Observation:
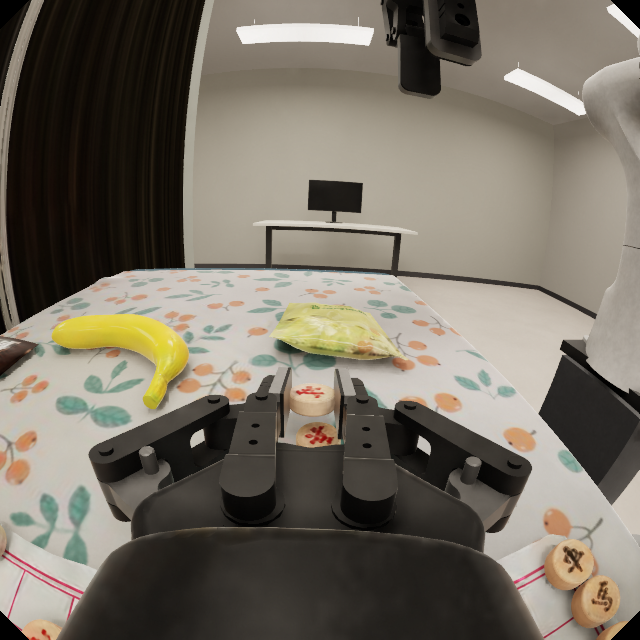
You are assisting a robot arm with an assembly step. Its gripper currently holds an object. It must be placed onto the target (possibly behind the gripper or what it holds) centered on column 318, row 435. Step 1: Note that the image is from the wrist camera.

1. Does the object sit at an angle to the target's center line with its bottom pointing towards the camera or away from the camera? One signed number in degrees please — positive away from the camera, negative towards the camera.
-12
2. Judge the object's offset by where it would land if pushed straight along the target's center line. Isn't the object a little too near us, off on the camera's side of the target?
No
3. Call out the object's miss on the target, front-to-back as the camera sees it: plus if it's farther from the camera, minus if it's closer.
+5 mm
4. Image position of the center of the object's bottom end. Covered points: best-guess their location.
[312, 407]
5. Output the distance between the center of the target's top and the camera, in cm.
16.8 cm
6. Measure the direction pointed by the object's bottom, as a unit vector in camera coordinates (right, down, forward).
[-0.03, 0.99, 0.16]
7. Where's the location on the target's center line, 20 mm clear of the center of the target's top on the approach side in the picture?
[320, 407]
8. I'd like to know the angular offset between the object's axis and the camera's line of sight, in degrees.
64 degrees
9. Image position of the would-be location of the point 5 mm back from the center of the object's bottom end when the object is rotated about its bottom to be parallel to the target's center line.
[312, 399]
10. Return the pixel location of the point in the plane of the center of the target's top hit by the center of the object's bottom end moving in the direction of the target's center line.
[311, 428]
